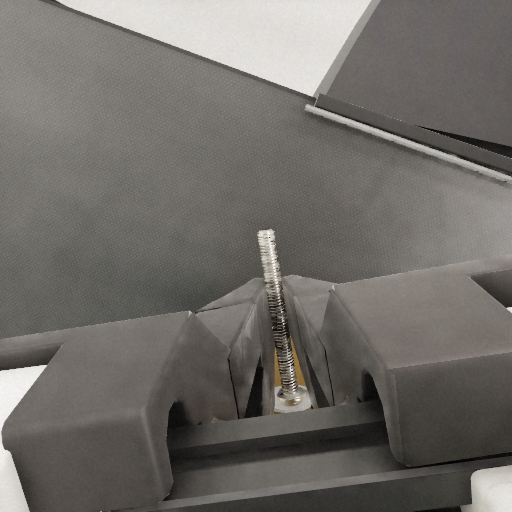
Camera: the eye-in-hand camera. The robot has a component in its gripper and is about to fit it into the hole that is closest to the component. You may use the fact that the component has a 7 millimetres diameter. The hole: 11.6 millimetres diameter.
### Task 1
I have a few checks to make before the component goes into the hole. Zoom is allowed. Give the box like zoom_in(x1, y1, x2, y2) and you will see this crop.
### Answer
zoom_in(190, 300, 380, 490)
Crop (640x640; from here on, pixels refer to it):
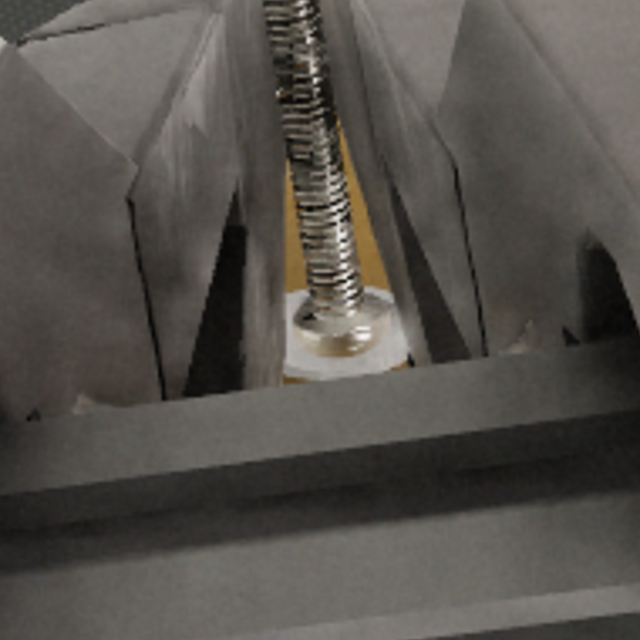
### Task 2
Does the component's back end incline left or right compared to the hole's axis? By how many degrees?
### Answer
left, 4°
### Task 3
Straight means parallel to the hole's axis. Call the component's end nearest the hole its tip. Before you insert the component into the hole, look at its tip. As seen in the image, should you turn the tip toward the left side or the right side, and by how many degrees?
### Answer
The left side, 4 degrees
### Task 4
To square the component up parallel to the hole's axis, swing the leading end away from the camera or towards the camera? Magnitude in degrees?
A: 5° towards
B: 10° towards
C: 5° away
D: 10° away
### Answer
C
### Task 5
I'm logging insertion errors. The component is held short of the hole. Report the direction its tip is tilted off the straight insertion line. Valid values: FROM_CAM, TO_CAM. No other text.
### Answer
TO_CAM
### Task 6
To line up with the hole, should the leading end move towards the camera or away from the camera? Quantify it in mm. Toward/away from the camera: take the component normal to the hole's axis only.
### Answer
away, 5.6 mm
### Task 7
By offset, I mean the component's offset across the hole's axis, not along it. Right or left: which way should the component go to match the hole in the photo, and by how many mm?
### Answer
Left, 0.6 mm
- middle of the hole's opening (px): [334, 330]
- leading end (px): [344, 346]
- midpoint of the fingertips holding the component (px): [299, 38]
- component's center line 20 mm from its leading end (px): [303, 80]
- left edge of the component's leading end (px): [296, 353]
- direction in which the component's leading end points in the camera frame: [0.16, 0.98, 0.15]
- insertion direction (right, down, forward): [0.08, 0.97, 0.24]
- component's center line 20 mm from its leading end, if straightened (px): [325, 85]
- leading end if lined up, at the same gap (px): [333, 308]
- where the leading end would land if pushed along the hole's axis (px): [346, 369]
